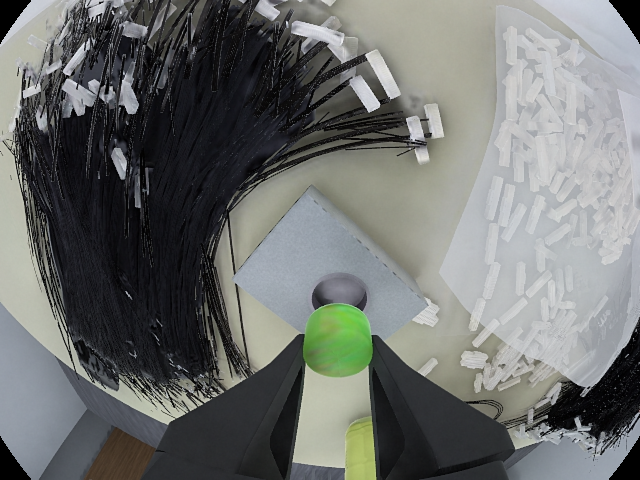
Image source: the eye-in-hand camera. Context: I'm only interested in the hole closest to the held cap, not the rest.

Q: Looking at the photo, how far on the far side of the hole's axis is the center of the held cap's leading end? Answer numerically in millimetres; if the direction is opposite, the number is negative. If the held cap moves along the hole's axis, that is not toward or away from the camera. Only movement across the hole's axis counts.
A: -2.0

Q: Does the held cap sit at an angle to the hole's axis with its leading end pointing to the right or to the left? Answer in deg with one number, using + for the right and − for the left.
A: -0.1

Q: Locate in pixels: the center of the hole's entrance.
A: [339, 300]

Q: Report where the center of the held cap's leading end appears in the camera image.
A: [337, 328]

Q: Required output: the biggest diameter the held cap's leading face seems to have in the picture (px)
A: 64

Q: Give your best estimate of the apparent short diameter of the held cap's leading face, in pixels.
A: 48

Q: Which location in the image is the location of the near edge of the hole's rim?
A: [339, 275]

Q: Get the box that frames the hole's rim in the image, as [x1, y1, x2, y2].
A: [311, 275, 367, 322]

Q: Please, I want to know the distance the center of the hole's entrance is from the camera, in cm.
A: 14.7 cm

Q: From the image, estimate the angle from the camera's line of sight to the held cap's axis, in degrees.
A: 40.6

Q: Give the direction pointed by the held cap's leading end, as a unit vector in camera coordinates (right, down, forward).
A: [0.06, -0.36, 0.93]

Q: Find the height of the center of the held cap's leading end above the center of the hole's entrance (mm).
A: 27.7

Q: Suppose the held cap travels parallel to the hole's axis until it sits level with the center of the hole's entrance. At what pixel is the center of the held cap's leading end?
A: [338, 297]
